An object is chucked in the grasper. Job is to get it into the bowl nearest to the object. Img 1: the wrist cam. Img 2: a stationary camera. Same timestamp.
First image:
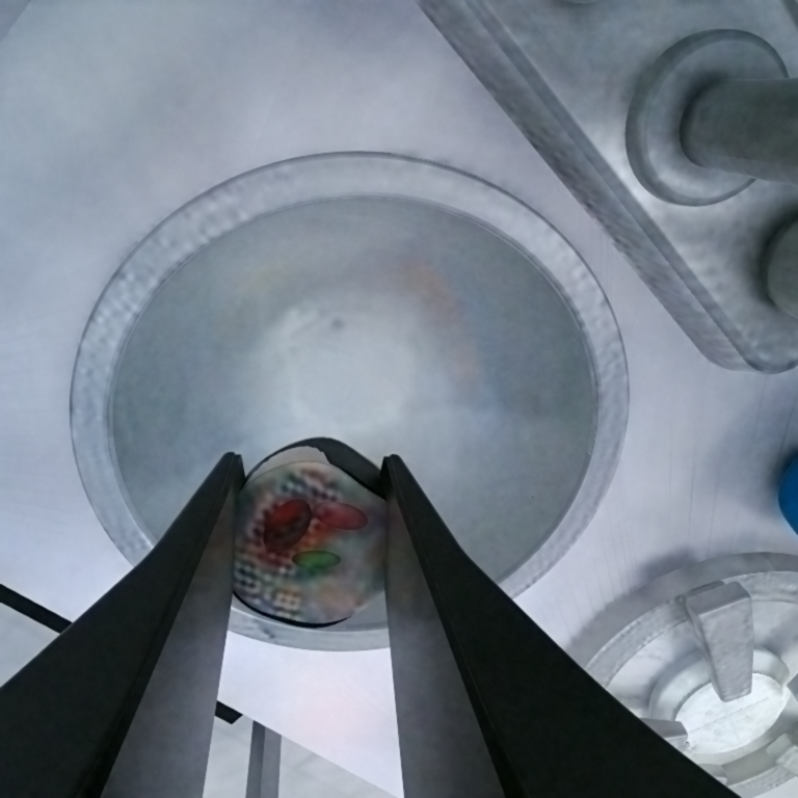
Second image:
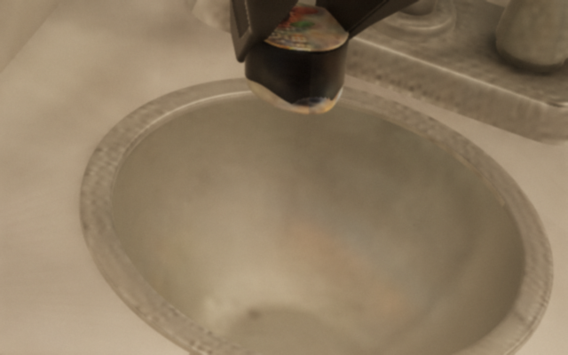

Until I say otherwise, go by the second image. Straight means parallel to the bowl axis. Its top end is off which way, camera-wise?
Away from the camera.
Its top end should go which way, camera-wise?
Toward the camera.
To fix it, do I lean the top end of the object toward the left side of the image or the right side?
Right side
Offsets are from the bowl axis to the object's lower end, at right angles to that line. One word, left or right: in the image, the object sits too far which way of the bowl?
left
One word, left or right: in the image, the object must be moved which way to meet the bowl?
right
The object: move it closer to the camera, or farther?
Closer
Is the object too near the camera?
No
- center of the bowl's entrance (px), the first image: x=363, y=448
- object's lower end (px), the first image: x=319, y=505
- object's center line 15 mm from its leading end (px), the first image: x=319, y=542
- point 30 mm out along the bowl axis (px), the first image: x=372, y=507
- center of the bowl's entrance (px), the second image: x=320, y=219
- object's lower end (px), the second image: x=296, y=90
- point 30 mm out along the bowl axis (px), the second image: x=337, y=150
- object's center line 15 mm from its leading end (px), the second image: x=302, y=49
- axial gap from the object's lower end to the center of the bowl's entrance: 47.0 mm
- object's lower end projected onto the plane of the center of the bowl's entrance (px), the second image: x=270, y=201
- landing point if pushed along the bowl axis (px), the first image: x=318, y=410
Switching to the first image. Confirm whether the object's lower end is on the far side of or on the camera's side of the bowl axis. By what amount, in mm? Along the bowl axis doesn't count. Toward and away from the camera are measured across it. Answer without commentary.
13.5 mm to the camera's side
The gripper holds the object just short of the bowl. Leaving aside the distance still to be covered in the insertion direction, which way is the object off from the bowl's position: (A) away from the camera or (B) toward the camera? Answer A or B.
B
